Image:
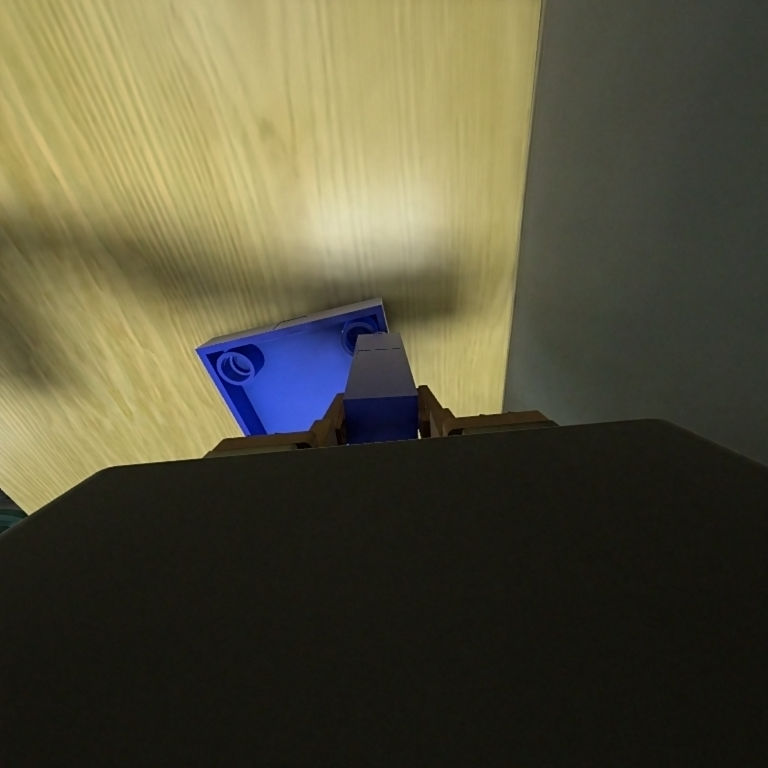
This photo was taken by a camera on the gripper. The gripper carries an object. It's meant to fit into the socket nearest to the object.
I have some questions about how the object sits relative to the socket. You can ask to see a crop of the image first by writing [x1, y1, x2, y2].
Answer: [320, 290, 450, 420]
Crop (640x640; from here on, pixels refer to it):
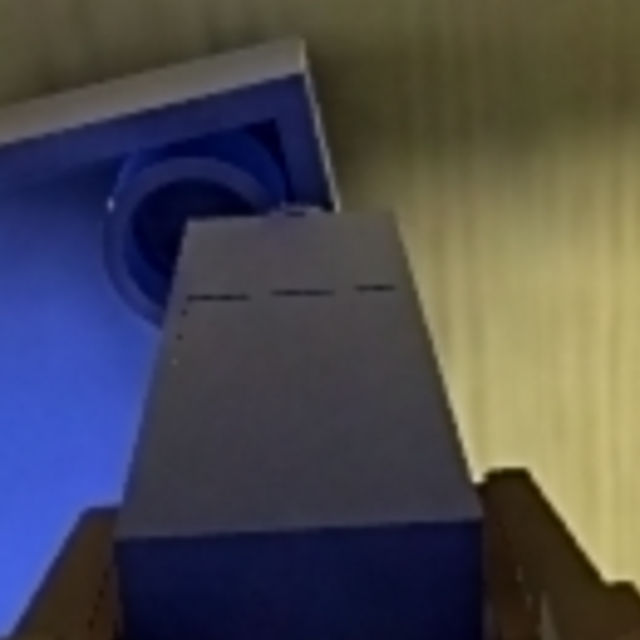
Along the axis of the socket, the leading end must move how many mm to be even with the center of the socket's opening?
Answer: 10 mm
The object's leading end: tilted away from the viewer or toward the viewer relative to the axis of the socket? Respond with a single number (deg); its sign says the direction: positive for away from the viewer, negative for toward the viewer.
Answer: 3
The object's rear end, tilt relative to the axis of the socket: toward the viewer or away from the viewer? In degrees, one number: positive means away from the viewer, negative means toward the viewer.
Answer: -3
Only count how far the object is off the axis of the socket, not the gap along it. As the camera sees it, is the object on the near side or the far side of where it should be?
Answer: the near side
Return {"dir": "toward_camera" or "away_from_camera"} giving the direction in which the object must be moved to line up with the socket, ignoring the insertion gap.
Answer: {"dir": "away_from_camera"}
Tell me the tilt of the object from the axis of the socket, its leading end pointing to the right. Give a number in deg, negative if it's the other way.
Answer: 1
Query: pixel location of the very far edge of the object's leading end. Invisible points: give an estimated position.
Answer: (290, 323)
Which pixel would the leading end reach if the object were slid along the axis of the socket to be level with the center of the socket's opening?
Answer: (293, 244)
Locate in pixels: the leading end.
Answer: (294, 263)
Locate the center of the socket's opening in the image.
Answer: (195, 248)
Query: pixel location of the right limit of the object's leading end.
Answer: (356, 267)
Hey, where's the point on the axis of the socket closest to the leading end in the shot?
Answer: (192, 268)
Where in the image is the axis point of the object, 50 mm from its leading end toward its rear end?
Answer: (297, 372)
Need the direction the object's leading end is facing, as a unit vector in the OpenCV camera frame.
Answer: [-0.02, -0.41, 0.91]
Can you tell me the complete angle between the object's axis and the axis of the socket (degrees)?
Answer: 3°
